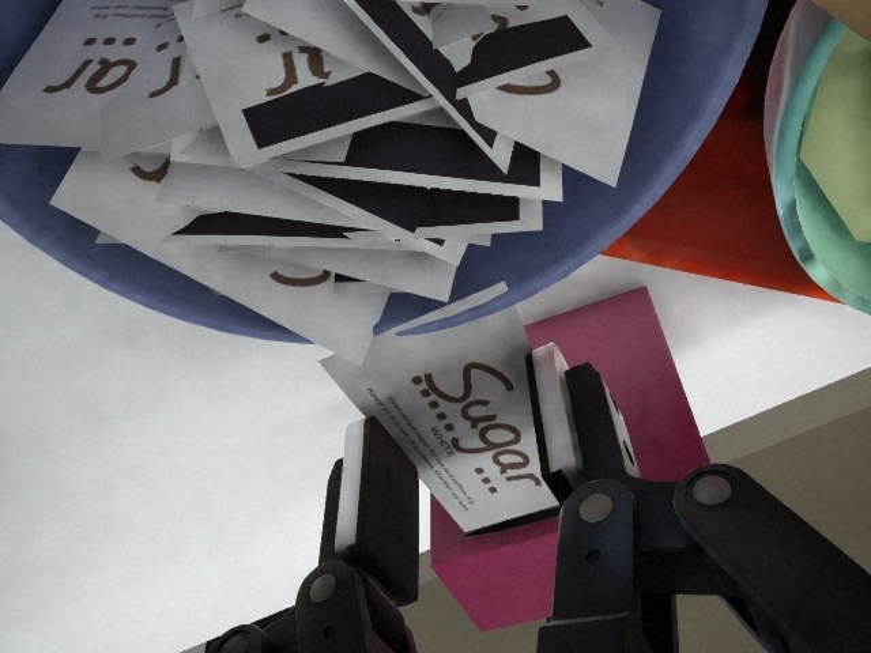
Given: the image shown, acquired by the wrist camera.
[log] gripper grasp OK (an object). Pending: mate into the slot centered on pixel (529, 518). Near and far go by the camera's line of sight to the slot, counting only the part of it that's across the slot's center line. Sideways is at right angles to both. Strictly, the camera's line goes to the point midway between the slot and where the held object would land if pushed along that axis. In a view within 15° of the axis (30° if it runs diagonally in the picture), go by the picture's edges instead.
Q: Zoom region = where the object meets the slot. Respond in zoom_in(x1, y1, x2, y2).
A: zoom_in(360, 220, 730, 590)
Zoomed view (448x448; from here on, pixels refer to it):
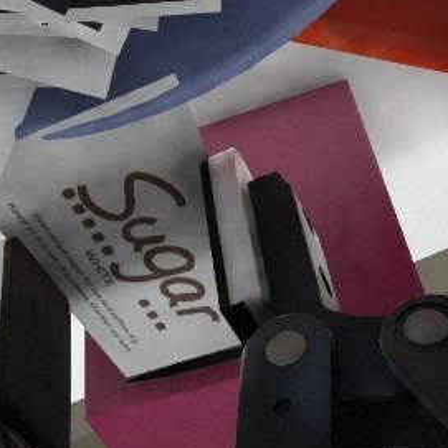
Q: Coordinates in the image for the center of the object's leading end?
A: (201, 355)
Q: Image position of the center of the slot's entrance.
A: (205, 361)
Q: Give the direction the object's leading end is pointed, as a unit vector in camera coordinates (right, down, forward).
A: [0.44, 0.73, 0.53]
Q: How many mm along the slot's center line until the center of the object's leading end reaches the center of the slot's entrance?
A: 10.8 mm
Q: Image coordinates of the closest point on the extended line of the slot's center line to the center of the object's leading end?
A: (188, 332)
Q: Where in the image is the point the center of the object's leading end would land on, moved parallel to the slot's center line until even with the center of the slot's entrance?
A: (218, 384)
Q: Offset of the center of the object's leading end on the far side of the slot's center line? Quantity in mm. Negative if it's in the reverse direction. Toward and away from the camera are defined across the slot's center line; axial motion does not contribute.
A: -6.8
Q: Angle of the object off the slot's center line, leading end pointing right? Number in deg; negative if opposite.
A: 1
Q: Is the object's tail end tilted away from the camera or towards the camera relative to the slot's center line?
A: away
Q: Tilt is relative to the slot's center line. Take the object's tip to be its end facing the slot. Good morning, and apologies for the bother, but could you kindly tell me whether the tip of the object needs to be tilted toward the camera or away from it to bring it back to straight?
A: Away
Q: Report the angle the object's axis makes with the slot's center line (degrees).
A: 4
